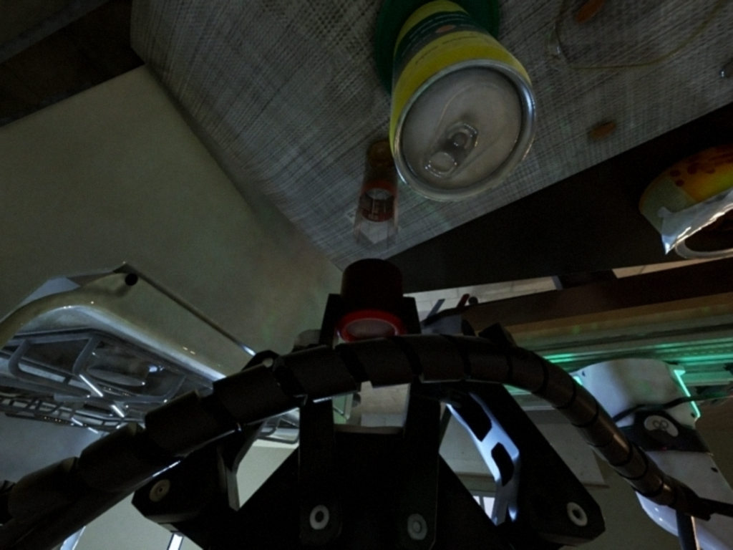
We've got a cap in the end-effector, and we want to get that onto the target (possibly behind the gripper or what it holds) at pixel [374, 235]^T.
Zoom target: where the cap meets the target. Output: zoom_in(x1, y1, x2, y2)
zoom_in(250, 190, 430, 370)
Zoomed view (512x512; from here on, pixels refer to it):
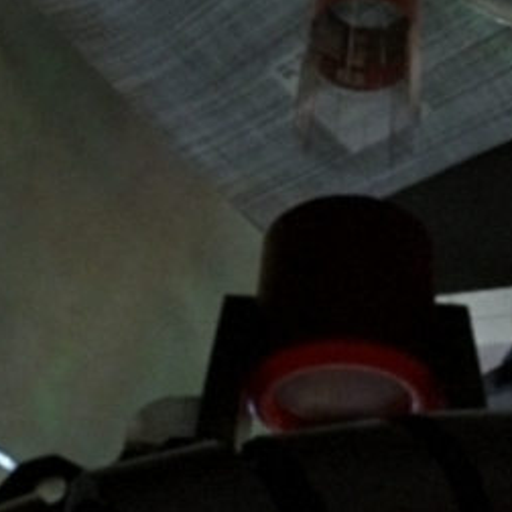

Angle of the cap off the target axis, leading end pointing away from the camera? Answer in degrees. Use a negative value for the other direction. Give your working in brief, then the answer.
If it were straight, the cap would be seen about 52° from end-on
It's seen about 49° from end-on
Its tail end leans 52 - 49 = 3° towards the camera, so its leading end points away from the camera
Final answer: 3

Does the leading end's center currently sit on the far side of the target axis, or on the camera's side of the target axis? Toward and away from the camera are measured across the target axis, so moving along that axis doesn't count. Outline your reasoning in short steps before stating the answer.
Leading end at x=347, y=255, target at x=355, y=131
Gap along the axis ≈ 38.3 mm
Pushed straight on, it lands at x=357, y=137
Its miss has a component of 6.7 px away from the camera
Scale that way ≈ 2.92 px/mm
Offset = 6.7 / 2.92 = 2.3 mm
Final answer: far side

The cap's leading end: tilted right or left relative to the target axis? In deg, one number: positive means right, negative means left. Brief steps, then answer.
Leading end at x=347, y=255
30 mm back along its center line: x=346, y=369
If it were straight, that would be at x=337, y=373
The difference has a component of 8.1 px right
At about 5.05 px/mm, that's 8.1 / 5.05 = 1.6 mm
Its tail end leans asin(1.6 / 30) = 3° that way, so its leading end points left
Final answer: -3

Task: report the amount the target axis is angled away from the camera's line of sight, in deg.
42 degrees

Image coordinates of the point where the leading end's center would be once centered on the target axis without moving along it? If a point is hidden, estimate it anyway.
x=345, y=248

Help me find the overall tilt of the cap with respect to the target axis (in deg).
4 degrees
